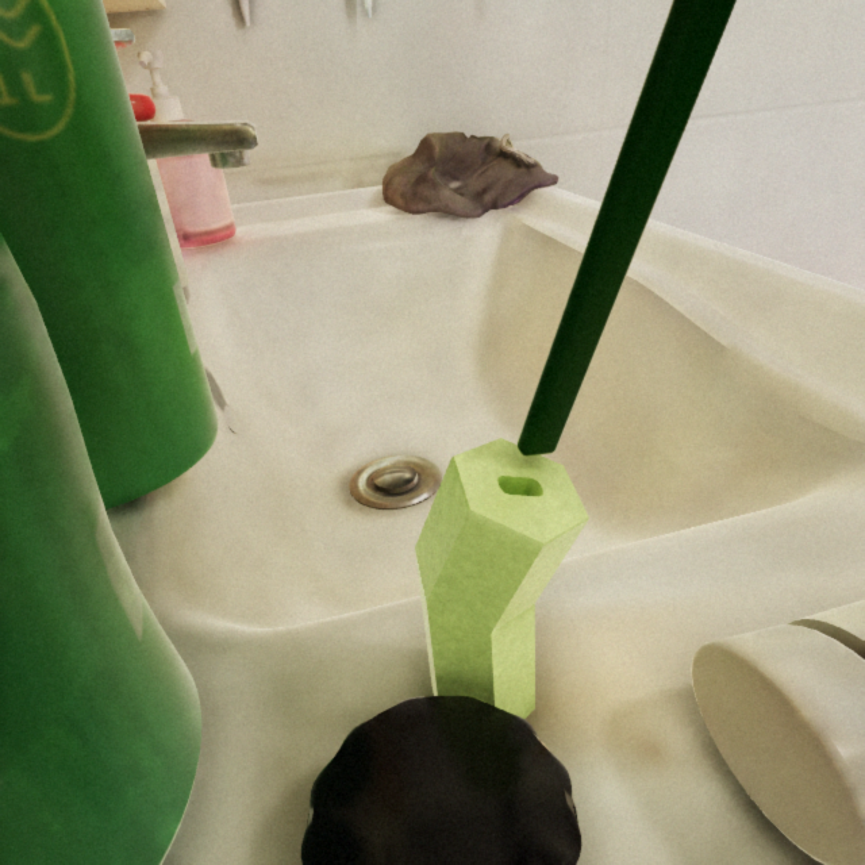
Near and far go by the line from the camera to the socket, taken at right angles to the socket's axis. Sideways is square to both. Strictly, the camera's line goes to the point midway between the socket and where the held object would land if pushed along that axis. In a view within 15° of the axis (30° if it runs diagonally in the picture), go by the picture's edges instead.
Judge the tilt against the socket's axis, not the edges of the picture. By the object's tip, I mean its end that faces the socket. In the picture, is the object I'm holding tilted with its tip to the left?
No
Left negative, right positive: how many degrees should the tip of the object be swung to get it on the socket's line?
-5°
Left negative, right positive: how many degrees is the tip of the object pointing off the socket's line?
5°
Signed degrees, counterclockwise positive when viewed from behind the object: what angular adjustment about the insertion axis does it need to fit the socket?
-11
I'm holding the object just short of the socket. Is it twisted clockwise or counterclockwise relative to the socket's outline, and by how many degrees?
Counterclockwise, 11 degrees.
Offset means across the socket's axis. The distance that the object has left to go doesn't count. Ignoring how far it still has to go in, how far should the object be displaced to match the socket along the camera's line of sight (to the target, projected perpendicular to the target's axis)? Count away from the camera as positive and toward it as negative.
-9.1 mm
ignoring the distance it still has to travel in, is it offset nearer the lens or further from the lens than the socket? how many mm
further from the lens, 9.1 mm
